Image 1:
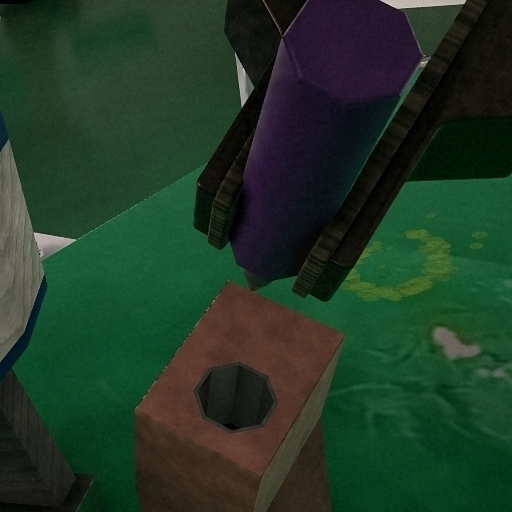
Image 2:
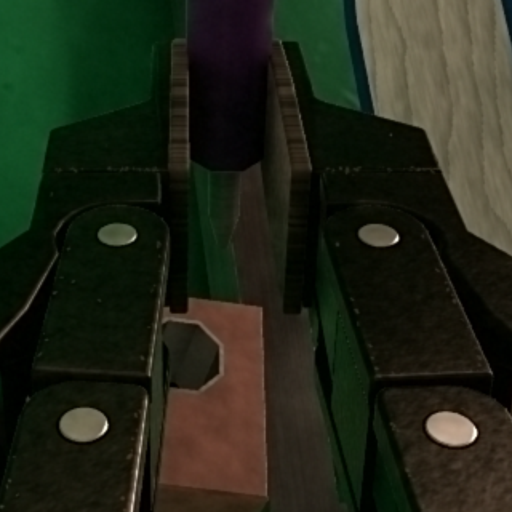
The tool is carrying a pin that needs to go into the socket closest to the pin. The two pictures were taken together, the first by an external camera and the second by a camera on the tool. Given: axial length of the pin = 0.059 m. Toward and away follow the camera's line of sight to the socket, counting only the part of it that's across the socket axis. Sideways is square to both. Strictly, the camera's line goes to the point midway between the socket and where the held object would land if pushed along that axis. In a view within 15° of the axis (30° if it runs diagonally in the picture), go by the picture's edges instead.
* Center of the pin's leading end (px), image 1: (253, 286)
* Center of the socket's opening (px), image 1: (235, 396)
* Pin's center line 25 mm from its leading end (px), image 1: (283, 215)
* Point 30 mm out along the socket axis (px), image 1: (252, 290)
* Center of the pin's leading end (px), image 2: (222, 245)
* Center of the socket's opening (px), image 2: (182, 354)
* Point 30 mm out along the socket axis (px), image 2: (222, 253)
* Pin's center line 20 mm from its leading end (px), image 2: (225, 133)
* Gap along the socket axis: 31 mm
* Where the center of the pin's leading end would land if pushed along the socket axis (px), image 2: (181, 352)
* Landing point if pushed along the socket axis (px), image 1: (235, 398)

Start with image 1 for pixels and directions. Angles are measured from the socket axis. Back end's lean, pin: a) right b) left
a

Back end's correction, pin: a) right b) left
b

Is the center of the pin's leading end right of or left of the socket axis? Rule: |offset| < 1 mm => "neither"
neither

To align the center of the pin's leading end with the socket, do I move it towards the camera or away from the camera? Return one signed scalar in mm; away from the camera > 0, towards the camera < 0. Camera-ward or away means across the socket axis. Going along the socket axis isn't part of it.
0

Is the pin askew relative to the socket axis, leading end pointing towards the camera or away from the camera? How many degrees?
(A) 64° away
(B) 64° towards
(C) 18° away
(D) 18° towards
C

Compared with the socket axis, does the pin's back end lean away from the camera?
No

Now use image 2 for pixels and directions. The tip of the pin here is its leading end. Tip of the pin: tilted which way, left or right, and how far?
15° to the right

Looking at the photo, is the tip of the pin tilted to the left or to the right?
To the right.
